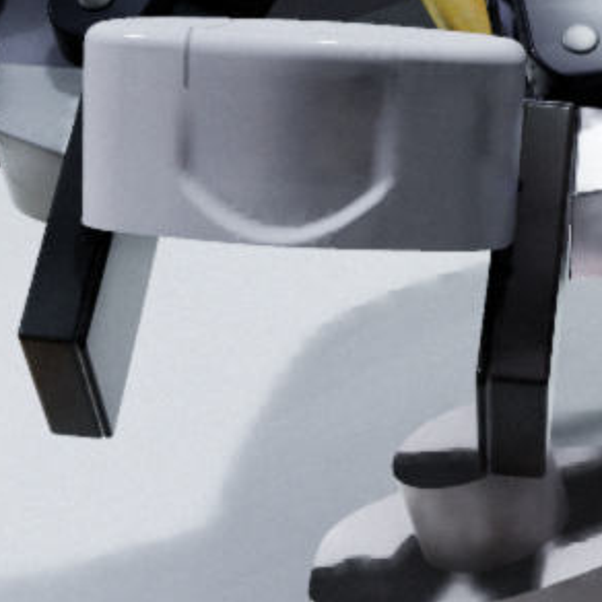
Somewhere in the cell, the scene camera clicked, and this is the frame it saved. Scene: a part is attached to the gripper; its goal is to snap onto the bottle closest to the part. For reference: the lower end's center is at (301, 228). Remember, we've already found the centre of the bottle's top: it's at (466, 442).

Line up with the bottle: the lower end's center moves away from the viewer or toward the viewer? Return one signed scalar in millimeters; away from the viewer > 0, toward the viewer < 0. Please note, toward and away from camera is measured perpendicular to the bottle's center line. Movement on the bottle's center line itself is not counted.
2
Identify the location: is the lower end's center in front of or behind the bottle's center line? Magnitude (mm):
in front, 2 mm
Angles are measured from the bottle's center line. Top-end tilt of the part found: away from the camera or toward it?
The top end is tilted 13° away from the camera.
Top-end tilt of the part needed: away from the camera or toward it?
The top end needs tilting 13° toward the camera.
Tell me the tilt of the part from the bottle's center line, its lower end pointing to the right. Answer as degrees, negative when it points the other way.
-22
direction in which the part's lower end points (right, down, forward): [-0.05, 0.99, 0.16]
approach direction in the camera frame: [0.28, 0.86, 0.42]
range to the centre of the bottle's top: 26.0 cm
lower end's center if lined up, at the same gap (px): (378, 192)
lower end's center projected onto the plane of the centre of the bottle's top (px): (394, 480)
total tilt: 25°
